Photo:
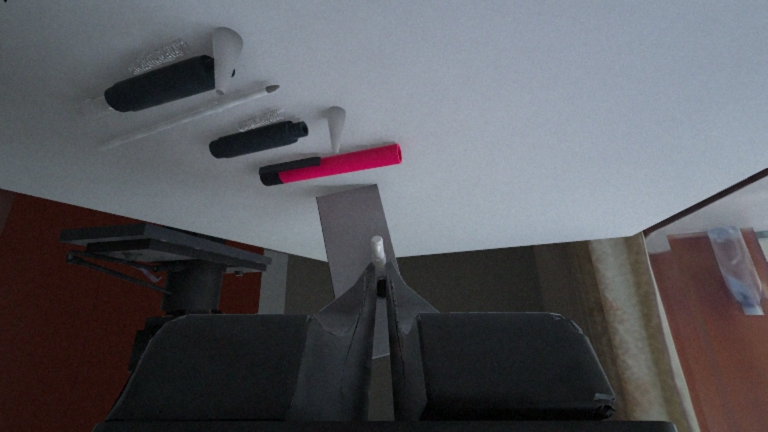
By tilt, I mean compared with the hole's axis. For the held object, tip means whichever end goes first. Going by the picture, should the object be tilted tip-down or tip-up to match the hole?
tip-up
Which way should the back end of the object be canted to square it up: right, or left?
It should be canted right.
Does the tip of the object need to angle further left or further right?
Further left
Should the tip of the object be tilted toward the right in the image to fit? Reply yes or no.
no
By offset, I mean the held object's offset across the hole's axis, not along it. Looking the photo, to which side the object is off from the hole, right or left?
Left
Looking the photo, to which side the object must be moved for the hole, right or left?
Right
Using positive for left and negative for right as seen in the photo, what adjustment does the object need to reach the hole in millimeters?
-0.9 mm
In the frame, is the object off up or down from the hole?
up
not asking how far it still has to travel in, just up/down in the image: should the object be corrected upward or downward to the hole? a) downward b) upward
a
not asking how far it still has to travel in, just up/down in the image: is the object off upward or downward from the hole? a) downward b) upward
b
